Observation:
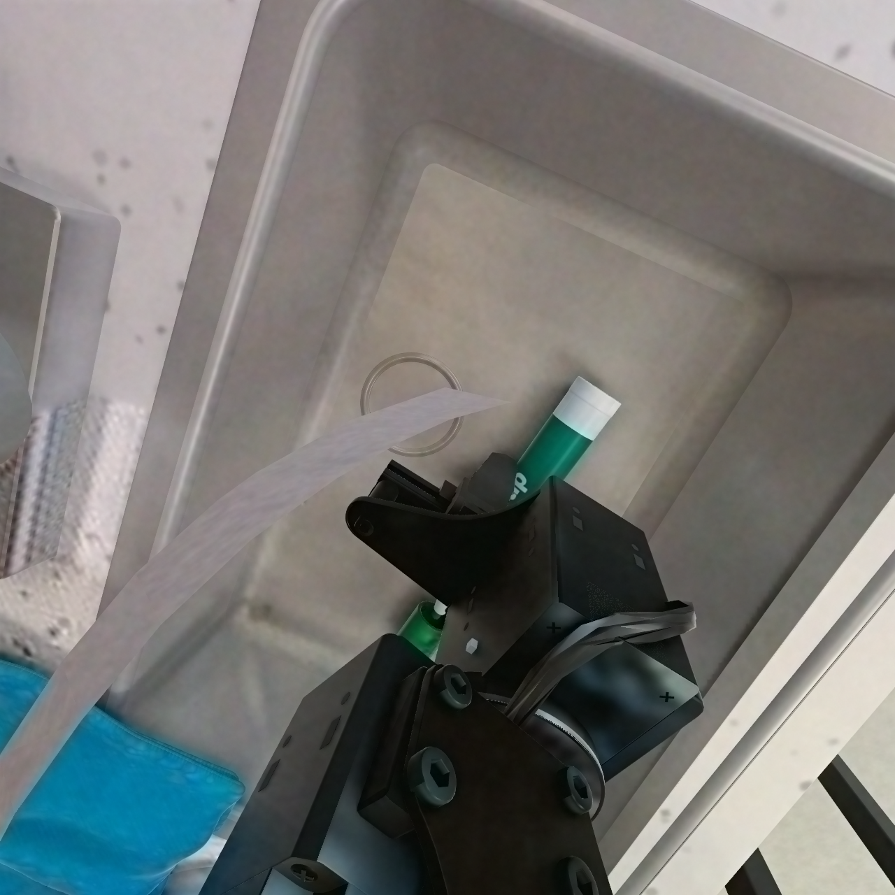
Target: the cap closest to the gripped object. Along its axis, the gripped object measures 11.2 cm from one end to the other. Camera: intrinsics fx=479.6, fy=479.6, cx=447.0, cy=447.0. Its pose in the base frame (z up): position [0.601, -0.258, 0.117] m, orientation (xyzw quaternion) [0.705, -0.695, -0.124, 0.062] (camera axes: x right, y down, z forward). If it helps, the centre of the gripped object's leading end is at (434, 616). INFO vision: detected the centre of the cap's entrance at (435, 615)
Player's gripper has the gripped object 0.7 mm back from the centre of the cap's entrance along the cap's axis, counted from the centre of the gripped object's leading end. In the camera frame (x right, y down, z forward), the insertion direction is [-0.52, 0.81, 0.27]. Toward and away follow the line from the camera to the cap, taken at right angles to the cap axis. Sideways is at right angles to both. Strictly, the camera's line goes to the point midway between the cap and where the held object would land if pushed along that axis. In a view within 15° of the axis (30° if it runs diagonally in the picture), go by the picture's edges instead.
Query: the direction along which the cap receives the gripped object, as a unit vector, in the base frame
[-0.85, 0.52, 0.00]

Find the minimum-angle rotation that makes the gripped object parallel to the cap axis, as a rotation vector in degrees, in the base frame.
[0, 0, 0]

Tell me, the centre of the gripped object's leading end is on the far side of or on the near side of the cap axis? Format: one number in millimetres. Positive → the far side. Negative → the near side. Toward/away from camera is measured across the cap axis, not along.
-2

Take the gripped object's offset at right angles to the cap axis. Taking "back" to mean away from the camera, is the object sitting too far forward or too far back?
too far forward

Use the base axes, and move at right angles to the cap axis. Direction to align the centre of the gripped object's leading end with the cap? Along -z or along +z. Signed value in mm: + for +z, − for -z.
-2

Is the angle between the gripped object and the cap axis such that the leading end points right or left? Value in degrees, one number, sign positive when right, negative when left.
0
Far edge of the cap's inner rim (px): (441, 608)
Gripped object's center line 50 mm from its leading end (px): (501, 525)
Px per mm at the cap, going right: 2.4
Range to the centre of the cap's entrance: 21.3 cm
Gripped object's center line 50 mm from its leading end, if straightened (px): (501, 524)
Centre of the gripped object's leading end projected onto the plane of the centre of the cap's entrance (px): (433, 617)
